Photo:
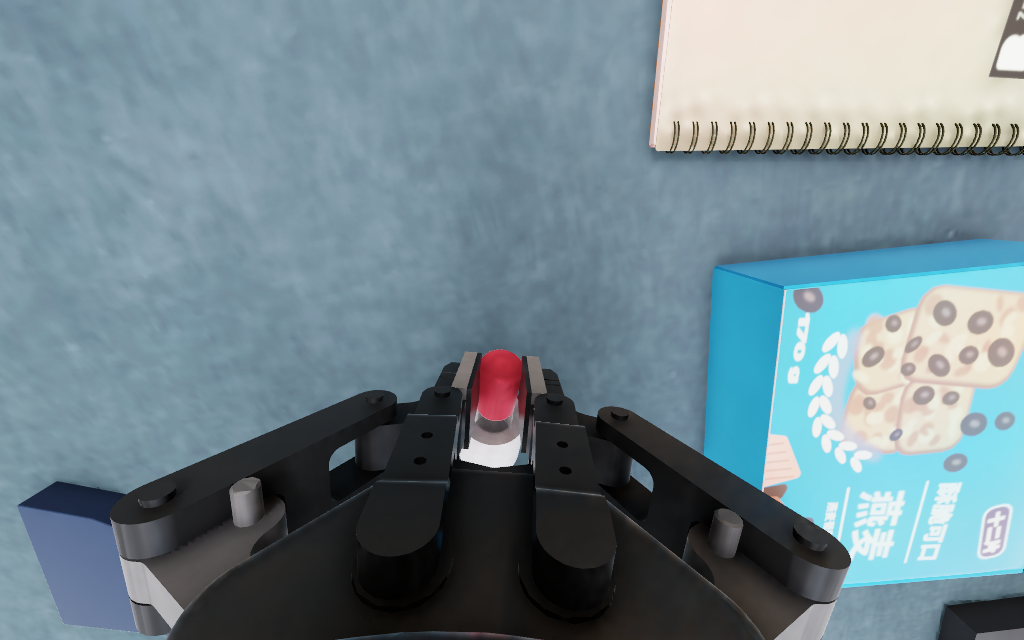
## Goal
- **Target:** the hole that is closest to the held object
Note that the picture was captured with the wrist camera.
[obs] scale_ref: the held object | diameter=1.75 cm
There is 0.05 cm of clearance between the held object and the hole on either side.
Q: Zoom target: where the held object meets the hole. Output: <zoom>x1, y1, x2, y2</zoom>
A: <zoom>450, 350, 560, 460</zoom>
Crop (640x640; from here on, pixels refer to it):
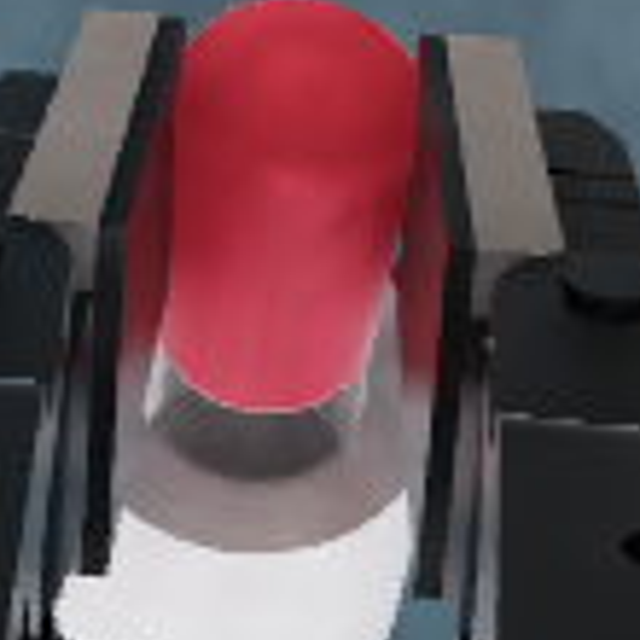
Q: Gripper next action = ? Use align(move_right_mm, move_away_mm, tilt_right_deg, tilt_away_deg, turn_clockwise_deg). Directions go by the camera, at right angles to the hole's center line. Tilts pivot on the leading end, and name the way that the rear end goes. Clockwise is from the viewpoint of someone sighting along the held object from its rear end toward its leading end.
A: align(-0.3, 0.1, 0, 0, 0)
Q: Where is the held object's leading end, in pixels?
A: (264, 321)
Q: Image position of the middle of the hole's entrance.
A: (252, 379)
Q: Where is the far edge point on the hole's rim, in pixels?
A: (265, 284)
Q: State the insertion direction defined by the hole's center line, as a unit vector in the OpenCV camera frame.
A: [-0.11, 0.73, 0.68]
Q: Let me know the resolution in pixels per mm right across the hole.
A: 12.4
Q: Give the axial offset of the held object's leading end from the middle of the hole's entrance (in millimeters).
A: 8.3 mm
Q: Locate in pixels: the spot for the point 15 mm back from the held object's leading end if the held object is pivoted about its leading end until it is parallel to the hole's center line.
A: (281, 204)
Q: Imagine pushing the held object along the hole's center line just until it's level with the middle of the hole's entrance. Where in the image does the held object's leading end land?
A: (256, 381)
